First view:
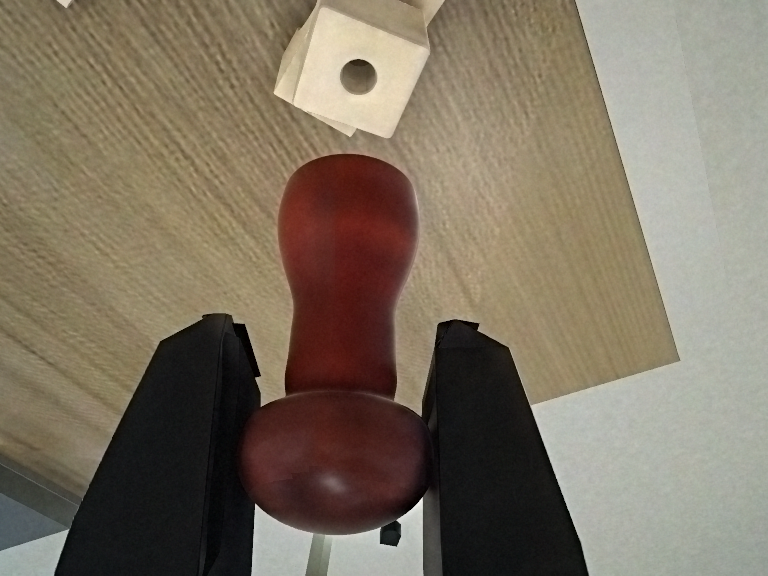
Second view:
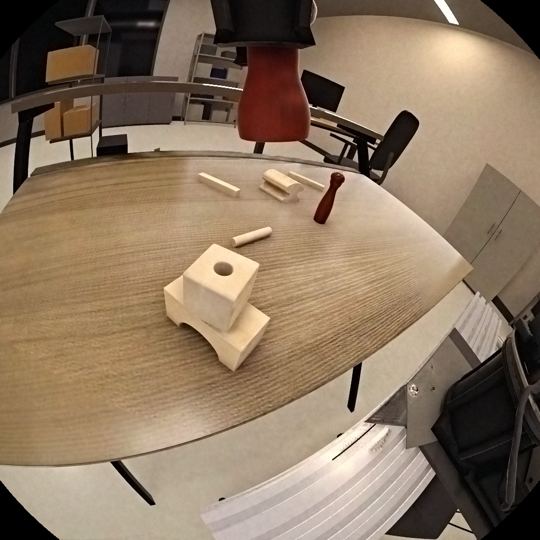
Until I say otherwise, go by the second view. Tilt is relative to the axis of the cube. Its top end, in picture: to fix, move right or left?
right
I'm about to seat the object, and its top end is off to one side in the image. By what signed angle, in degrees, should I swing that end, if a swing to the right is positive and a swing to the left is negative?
15°
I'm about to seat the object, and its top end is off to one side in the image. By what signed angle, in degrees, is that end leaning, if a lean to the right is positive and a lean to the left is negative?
-15°
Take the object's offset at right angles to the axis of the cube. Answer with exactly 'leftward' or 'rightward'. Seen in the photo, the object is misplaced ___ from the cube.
rightward
